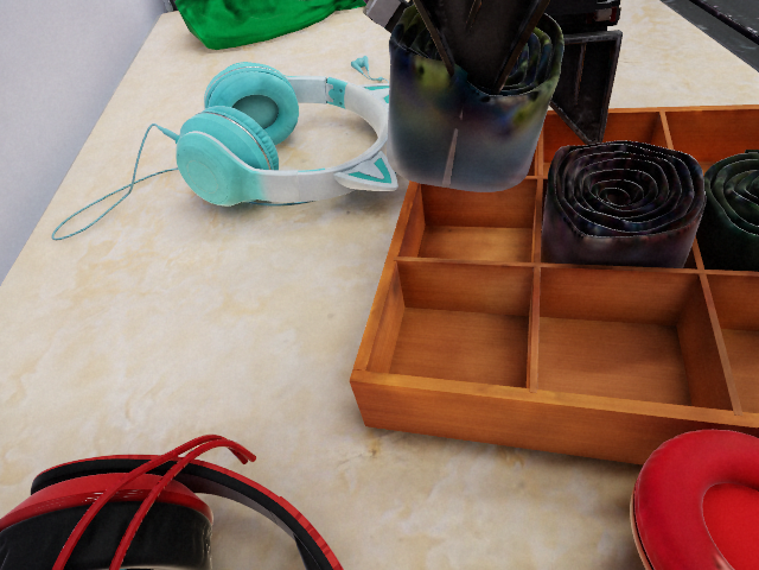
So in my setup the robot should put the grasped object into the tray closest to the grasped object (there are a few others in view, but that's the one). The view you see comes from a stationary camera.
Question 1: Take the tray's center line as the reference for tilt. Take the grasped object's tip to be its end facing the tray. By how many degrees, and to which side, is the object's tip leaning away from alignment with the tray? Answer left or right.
11 degrees, left
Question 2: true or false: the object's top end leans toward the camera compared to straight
true
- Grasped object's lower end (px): (459, 145)
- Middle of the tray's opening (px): (470, 216)
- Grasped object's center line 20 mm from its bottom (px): (465, 115)
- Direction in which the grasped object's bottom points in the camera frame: [-0.02, 0.62, 0.79]
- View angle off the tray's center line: 50°
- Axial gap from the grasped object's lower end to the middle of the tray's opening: 53.3 mm
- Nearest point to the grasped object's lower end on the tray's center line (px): (468, 144)
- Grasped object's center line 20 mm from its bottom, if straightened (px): (458, 113)
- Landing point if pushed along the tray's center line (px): (463, 217)
